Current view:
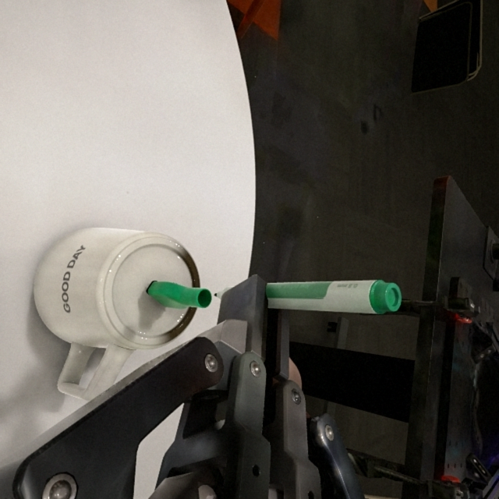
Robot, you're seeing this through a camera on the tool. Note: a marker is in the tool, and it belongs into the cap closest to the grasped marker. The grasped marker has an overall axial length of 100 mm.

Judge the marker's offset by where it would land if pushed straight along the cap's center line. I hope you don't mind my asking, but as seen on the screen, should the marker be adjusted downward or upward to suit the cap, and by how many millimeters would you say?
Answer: Downward, 2 mm
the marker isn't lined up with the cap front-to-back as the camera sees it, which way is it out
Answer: forward, toward the camera
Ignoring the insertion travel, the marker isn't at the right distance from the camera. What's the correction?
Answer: Move it farther from the camera.
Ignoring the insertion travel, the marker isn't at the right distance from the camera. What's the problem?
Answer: It's too close to the camera.
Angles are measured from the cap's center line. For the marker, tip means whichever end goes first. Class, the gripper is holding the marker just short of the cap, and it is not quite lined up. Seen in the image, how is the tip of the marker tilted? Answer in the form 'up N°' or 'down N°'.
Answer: down 2°
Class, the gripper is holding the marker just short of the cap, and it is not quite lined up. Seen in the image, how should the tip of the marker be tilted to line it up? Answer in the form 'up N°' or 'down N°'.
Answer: up 2°
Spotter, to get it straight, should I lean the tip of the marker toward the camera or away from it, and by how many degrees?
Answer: Toward the camera, 7°
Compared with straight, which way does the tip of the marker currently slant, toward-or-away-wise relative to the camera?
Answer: Away from the camera
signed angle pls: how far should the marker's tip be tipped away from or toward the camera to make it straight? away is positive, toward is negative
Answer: -7°
